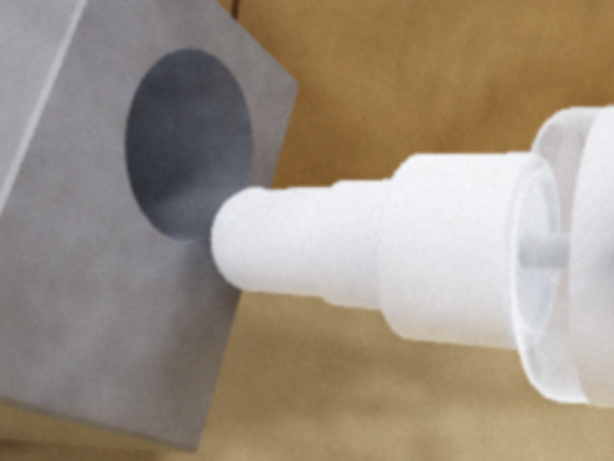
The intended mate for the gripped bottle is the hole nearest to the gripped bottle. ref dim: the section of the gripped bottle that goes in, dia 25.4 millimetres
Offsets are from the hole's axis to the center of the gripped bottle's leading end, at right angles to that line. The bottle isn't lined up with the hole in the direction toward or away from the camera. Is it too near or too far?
Too far

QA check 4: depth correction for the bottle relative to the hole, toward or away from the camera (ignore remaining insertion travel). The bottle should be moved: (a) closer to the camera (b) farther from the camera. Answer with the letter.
a

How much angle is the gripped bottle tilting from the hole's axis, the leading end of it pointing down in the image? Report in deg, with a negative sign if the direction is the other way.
-1

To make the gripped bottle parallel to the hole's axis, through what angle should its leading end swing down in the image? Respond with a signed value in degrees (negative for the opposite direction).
1

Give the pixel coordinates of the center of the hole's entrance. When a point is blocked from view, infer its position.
(195, 145)

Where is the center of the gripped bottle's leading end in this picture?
(240, 238)

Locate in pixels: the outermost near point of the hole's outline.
(124, 139)

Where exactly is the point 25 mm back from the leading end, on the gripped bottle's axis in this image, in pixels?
(400, 245)
